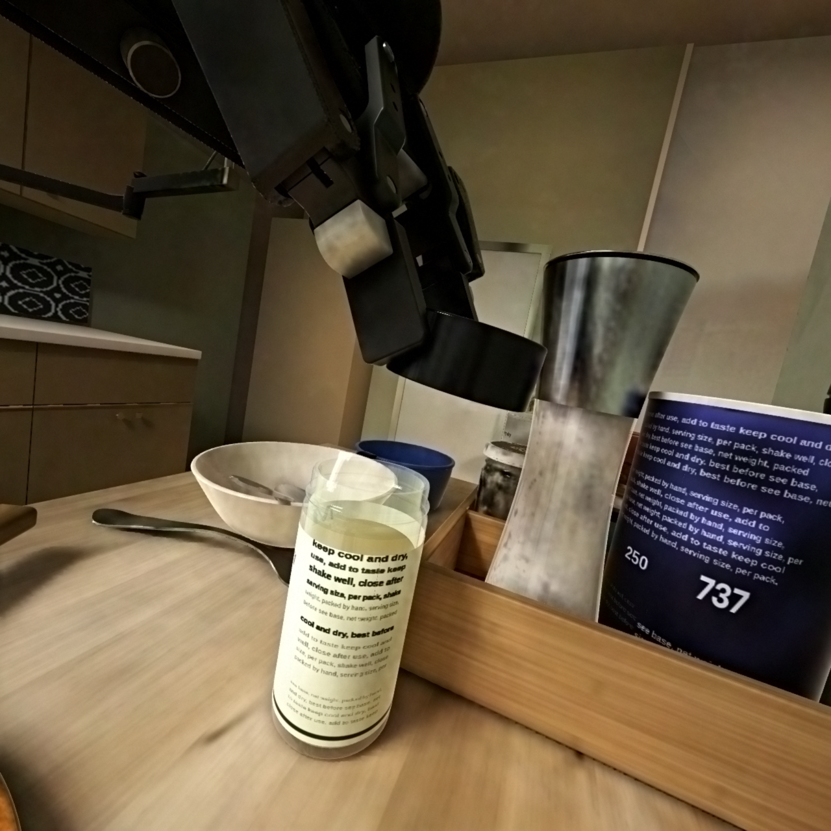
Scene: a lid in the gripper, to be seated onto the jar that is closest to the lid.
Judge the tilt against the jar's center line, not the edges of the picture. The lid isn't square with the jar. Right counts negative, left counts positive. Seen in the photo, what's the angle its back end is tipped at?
-7°
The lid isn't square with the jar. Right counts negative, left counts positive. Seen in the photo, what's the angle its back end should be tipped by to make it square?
7°
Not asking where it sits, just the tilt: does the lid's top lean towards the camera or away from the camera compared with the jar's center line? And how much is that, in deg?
4° towards
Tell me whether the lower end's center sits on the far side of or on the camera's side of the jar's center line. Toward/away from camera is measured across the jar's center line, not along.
Camera's side
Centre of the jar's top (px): [372, 473]
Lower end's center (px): [455, 388]
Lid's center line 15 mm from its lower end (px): [469, 345]
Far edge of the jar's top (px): [379, 459]
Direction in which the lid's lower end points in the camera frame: [-0.30, 0.94, 0.18]
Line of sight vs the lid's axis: 85°
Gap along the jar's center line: 37.0 mm
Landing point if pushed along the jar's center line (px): [434, 492]
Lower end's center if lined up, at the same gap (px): [390, 375]
